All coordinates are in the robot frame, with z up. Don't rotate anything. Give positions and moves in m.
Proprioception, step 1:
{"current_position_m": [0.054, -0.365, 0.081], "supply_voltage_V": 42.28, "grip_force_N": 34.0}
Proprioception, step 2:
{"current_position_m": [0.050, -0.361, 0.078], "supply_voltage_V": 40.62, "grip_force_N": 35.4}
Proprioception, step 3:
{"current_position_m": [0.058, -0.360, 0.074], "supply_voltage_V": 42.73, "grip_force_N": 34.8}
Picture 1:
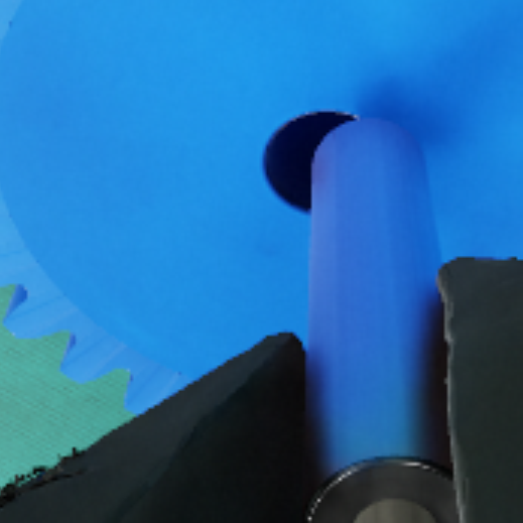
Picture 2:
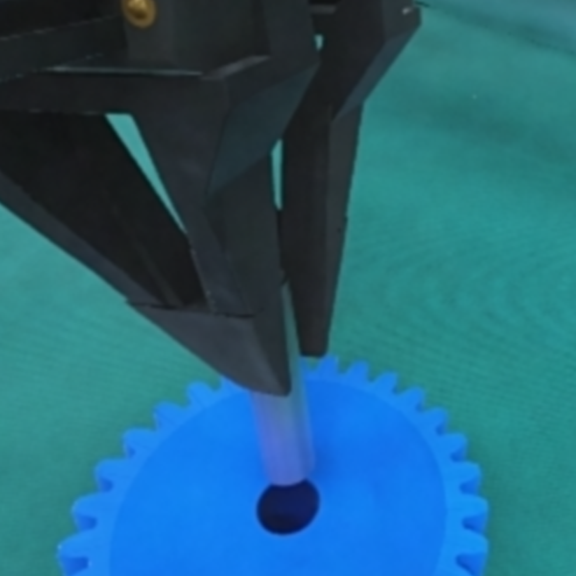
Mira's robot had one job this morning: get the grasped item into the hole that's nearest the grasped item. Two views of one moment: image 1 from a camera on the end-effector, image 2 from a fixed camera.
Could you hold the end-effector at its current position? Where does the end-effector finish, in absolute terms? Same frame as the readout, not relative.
[0.058, -0.360, 0.074]

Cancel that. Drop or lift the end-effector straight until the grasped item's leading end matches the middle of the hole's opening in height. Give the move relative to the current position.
[0.000, 0.000, -0.006]

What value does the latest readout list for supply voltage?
42.73 V
